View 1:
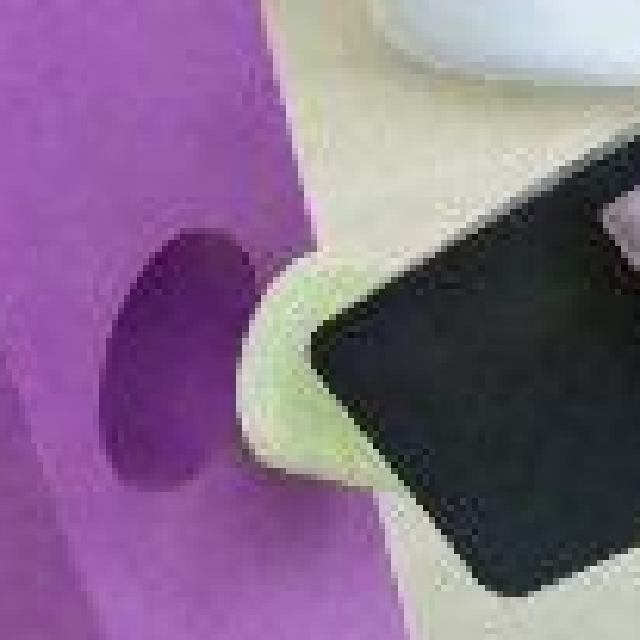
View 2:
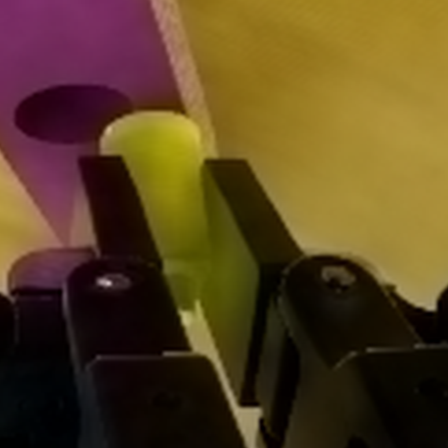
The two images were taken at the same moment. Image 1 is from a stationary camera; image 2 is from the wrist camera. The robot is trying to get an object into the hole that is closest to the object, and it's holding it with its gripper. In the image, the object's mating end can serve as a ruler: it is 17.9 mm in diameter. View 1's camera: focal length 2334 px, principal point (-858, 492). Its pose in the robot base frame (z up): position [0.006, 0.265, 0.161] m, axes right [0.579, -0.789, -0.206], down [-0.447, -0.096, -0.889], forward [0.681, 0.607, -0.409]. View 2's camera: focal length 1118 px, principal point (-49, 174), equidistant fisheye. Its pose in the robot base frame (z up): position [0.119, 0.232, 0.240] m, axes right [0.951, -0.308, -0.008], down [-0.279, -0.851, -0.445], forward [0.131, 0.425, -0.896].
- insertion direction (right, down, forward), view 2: [0.00, -0.90, 0.44]
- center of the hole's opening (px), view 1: (181, 362)

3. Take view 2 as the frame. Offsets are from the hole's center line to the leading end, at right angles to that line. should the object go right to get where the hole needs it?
no

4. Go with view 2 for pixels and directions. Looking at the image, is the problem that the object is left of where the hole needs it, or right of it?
It's right of it.

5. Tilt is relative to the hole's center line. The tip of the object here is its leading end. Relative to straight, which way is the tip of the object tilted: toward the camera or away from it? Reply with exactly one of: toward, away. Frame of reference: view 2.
away
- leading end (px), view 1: (300, 362)
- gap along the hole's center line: 1.2 mm
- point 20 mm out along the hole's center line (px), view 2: (81, 232)
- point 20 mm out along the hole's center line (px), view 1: (474, 420)
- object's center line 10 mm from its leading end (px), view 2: (154, 191)

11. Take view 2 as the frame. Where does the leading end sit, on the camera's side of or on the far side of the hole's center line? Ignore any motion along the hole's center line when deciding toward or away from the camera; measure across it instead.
far side

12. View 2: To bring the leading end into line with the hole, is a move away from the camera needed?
no
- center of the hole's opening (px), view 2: (74, 115)
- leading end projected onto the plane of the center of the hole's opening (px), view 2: (149, 130)
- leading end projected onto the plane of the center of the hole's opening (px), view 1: (284, 359)
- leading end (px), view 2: (149, 136)
